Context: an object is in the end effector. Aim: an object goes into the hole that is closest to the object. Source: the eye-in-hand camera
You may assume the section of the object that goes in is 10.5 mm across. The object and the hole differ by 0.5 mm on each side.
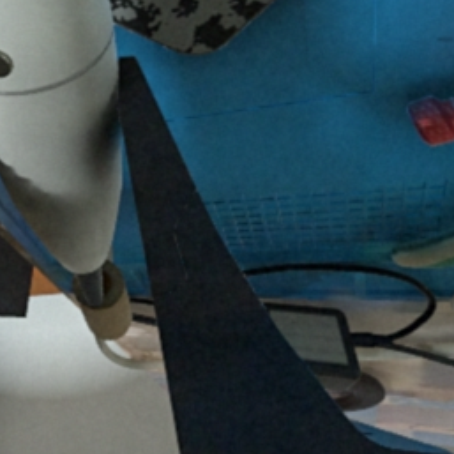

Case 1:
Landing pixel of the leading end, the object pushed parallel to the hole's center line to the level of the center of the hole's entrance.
(95, 301)
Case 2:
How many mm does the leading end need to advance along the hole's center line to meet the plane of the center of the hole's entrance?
2 mm
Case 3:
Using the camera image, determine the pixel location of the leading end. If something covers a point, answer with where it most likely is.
(94, 299)
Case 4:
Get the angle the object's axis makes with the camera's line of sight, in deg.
23
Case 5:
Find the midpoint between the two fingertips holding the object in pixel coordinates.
(42, 72)
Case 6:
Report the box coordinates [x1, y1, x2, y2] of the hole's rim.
[83, 268, 112, 297]
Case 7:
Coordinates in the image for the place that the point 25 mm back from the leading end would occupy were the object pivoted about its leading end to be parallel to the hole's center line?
(85, 273)
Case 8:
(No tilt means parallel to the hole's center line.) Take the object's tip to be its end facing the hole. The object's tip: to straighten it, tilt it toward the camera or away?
Away, by 2°.
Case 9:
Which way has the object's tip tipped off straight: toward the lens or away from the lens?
Toward the lens, by 2°.
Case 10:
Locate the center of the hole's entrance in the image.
(97, 282)
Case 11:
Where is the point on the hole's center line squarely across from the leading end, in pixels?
(97, 280)
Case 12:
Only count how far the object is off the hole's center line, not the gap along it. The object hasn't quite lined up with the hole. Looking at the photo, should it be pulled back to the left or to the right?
It should be pulled back to the right.
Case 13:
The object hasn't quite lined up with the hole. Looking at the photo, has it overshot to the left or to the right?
It has overshot to the left.
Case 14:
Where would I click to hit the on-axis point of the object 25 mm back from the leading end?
(87, 270)
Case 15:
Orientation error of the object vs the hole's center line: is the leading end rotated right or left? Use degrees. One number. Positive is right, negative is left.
-2
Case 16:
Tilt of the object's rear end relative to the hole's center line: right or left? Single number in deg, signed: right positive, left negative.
2
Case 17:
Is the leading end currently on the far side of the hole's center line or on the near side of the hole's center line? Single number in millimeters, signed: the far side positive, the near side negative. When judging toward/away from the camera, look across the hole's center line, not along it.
-7
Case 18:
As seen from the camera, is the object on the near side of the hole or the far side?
near
